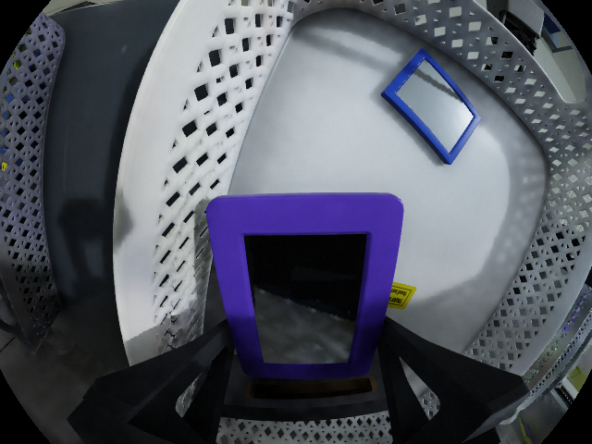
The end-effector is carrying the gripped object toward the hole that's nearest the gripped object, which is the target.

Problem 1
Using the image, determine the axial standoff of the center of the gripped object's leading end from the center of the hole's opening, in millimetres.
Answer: 17.3 mm
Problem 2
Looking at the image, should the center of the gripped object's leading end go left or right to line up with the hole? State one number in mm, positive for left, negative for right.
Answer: -3.1
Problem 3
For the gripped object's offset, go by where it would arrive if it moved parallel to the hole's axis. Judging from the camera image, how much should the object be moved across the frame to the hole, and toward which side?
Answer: 3.1 mm toward the right
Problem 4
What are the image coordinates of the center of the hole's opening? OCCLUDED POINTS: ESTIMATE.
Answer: (311, 390)
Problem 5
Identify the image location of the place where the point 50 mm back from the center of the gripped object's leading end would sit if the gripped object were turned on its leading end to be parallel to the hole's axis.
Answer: (303, 315)
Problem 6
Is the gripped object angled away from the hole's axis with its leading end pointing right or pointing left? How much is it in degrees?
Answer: left, 1.1°
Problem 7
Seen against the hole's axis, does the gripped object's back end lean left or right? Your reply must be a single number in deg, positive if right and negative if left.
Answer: 1.1
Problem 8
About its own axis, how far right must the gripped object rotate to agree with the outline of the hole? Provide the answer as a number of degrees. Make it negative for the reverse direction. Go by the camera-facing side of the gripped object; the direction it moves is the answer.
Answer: 2.3
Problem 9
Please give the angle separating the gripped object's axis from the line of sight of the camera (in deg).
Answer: 33.0°
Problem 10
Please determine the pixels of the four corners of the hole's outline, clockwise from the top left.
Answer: (251, 383), (369, 377), (373, 391), (248, 397)
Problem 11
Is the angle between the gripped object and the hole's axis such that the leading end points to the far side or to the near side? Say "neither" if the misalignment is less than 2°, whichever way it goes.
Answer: neither
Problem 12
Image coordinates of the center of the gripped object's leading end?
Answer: (305, 375)
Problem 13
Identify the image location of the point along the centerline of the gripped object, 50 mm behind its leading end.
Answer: (305, 316)
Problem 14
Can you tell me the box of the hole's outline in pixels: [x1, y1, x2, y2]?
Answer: [248, 377, 373, 397]
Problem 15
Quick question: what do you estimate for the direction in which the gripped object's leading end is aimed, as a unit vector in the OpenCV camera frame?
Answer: [0.03, 0.95, 0.32]
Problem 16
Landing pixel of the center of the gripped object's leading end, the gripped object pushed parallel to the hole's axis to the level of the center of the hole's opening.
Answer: (306, 388)
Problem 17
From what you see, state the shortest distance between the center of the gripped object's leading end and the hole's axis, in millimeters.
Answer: 3.6 mm
